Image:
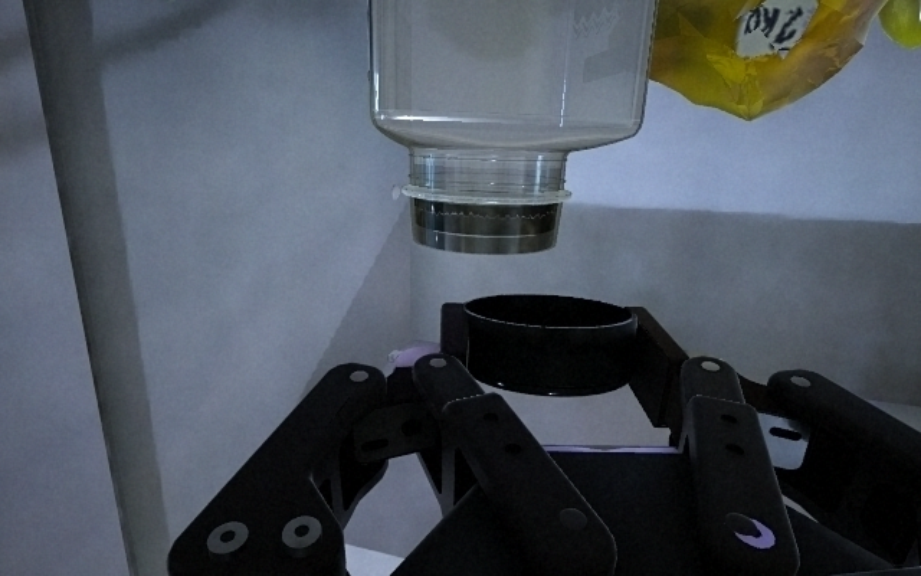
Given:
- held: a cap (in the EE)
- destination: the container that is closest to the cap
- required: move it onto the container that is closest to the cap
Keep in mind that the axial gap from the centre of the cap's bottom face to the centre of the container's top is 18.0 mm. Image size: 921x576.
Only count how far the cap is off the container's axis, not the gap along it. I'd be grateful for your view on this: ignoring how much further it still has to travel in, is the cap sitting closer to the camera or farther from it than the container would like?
closer

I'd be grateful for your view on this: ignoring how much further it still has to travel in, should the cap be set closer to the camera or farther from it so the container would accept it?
farther

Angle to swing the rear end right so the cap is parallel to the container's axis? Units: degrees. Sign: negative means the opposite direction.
-1.1

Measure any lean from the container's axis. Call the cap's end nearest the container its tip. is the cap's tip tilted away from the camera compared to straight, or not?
yes

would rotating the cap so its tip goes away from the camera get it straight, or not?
no

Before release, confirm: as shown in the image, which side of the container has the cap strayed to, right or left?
Right

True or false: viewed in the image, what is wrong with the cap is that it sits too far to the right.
True

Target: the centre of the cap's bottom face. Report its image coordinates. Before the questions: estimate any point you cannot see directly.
(546, 308)

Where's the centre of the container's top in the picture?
(483, 239)

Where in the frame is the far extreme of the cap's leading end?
(542, 294)

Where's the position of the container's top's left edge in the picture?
(413, 236)

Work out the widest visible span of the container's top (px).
145 px

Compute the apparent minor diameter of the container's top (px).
27 px

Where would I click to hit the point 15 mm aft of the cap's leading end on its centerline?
(544, 354)

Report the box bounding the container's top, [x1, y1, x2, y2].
[412, 228, 556, 255]

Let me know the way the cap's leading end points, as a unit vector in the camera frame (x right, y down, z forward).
[0.02, -0.99, -0.16]

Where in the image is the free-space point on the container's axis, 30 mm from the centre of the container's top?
(480, 322)

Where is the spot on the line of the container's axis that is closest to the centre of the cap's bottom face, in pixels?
(481, 290)

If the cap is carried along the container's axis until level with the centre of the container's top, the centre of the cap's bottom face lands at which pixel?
(550, 252)

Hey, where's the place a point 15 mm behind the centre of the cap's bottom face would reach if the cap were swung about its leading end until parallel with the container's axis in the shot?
(542, 352)

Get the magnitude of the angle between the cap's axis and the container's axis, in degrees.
7.2 deg
